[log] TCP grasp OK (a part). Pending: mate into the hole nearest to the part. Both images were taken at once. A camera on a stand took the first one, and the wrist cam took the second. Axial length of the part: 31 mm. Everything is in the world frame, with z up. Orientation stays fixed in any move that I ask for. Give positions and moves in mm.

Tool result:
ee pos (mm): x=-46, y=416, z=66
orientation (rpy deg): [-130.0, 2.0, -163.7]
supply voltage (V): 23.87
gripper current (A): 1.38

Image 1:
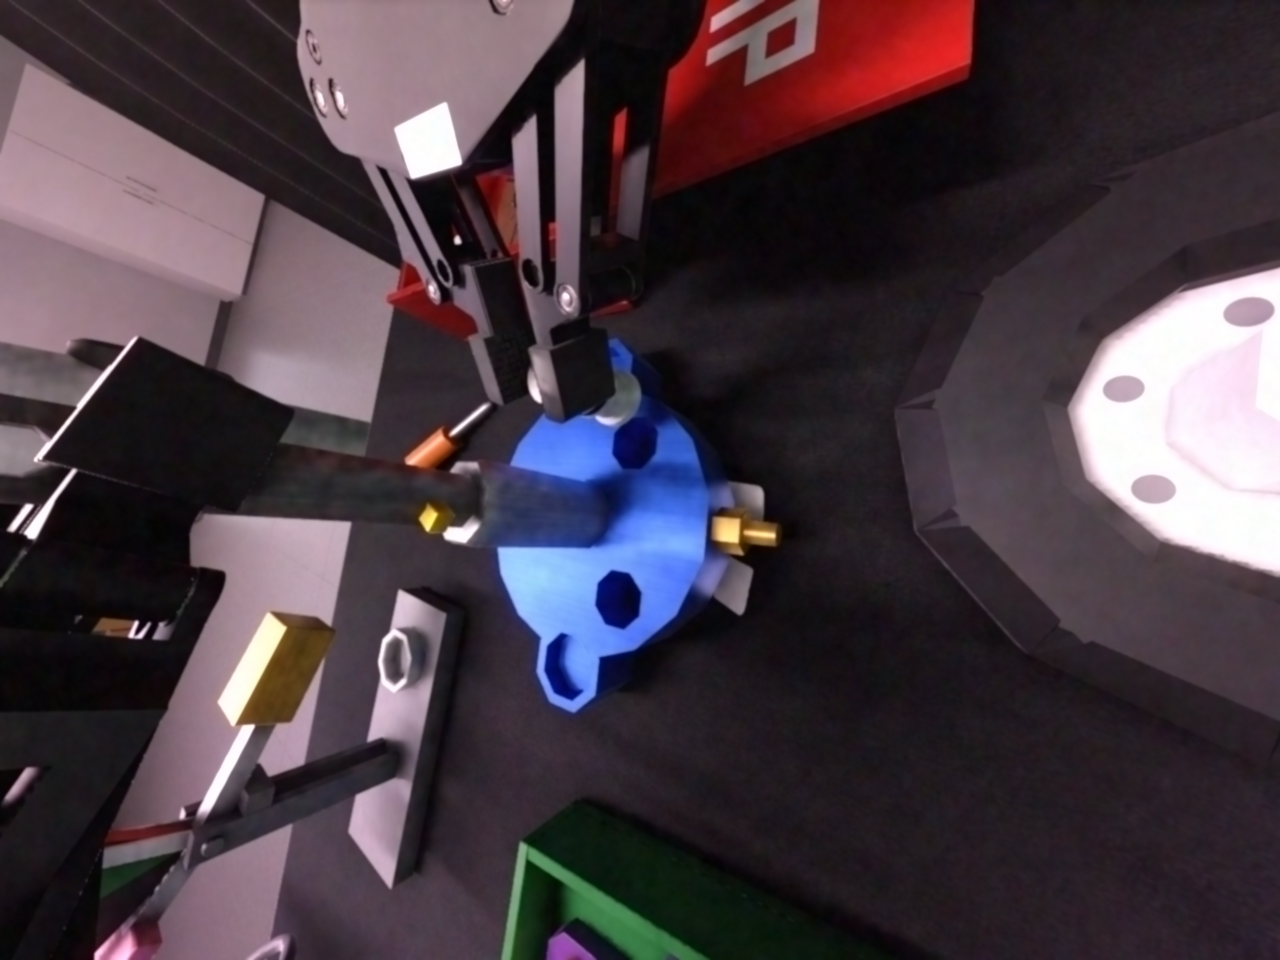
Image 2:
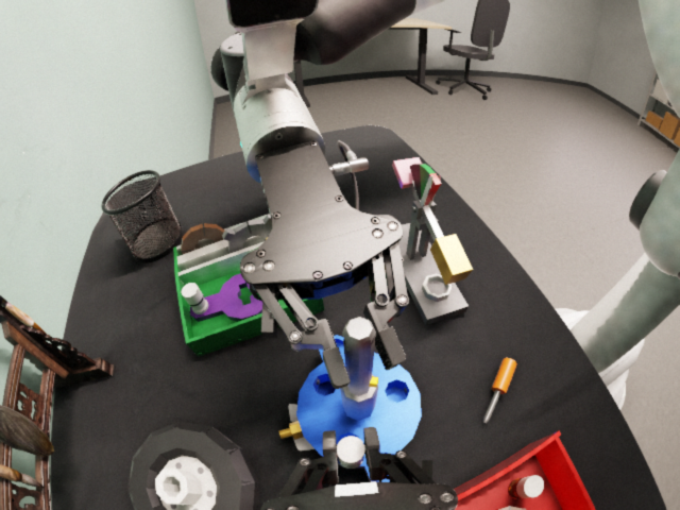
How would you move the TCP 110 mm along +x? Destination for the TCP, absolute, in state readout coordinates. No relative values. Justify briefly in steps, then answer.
Now at x=-46, y=416, z=66
Move by x=110, y=0, z=0
x: -46 + 110 = 64
y: 416 + 0 = 416
z: 66 + 0 = 66
Final answer: x=64, y=416, z=66
